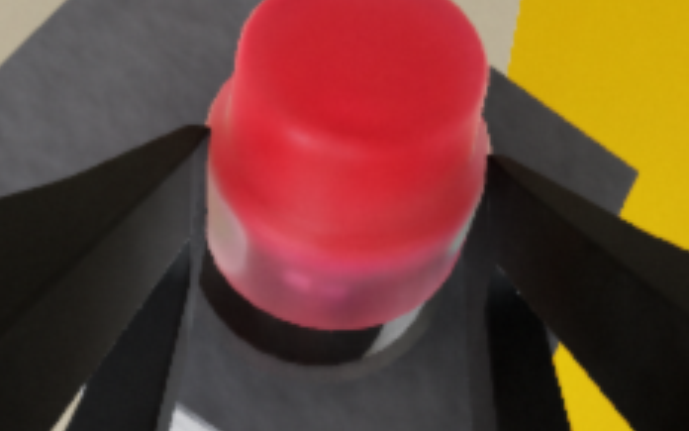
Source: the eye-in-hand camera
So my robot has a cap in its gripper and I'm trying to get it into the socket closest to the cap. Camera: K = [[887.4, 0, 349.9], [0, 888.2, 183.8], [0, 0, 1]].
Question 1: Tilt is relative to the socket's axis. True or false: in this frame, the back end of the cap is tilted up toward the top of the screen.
True

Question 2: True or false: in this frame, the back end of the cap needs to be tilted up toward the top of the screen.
False

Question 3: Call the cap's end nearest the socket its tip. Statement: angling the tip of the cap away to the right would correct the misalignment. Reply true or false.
false
